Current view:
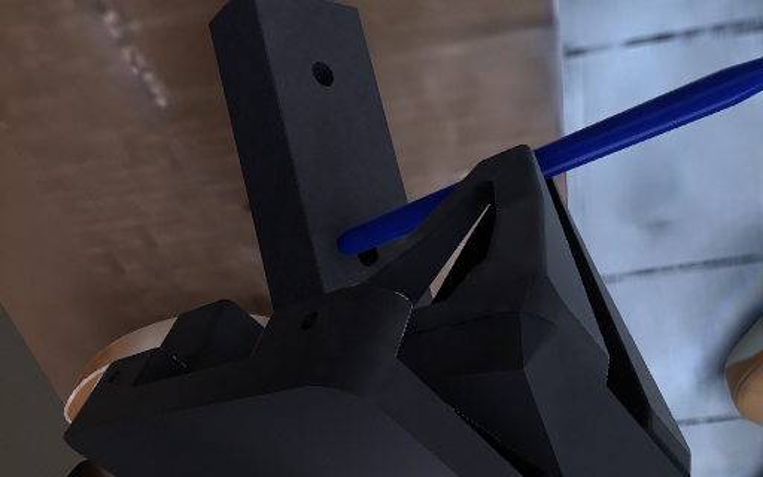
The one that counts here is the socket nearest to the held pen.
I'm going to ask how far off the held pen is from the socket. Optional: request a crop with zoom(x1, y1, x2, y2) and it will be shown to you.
zoom(290, 140, 440, 290)
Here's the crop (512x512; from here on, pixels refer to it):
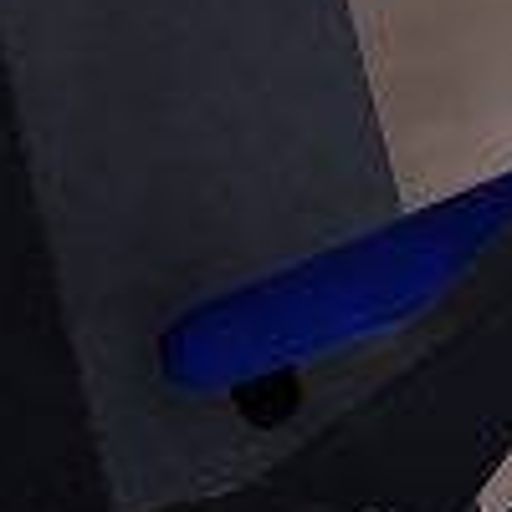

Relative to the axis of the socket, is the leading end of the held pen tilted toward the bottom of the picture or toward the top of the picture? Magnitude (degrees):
0°

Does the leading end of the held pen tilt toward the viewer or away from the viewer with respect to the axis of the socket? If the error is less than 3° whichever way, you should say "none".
toward

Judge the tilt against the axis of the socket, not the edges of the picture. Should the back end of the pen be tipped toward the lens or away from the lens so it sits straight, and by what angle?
Toward the lens, 7°

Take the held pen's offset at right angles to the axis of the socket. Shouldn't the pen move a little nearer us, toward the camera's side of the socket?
No

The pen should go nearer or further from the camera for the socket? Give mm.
Further, 9.1 mm.
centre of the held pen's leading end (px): (182, 357)
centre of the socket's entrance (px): (265, 386)
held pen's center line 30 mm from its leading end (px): (443, 251)
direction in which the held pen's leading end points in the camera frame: [-0.74, 0.30, 0.60]
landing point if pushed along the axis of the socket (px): (176, 359)
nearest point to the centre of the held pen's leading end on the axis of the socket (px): (270, 384)
